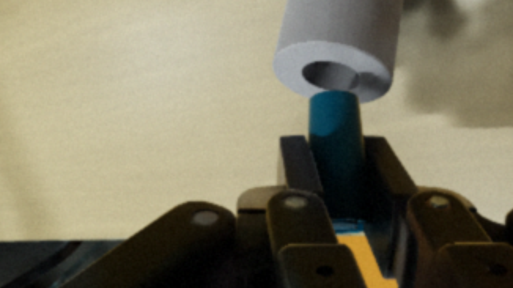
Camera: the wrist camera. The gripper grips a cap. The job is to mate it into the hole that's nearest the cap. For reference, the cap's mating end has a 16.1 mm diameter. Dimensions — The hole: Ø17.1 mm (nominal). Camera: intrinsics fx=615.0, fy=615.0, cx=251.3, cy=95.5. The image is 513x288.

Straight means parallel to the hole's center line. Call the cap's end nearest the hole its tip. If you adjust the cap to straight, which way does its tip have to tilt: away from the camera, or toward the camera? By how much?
Away from the camera, 3 degrees
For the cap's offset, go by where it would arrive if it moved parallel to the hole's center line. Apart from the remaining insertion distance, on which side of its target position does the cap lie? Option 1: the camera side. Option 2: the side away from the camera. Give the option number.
1
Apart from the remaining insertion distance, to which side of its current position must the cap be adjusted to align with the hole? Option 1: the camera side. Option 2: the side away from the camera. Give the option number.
2
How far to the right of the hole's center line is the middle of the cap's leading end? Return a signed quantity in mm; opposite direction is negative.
2
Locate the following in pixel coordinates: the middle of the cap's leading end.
[333, 99]
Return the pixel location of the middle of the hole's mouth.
[330, 76]
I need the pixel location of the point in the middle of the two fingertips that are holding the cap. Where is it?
[329, 168]
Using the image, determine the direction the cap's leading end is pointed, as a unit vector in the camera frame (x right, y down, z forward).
[0.02, -0.92, 0.40]
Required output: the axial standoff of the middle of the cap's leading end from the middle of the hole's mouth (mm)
9 mm
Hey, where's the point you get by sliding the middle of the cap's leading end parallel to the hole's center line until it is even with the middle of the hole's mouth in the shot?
[338, 71]
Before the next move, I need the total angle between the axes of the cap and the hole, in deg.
12°
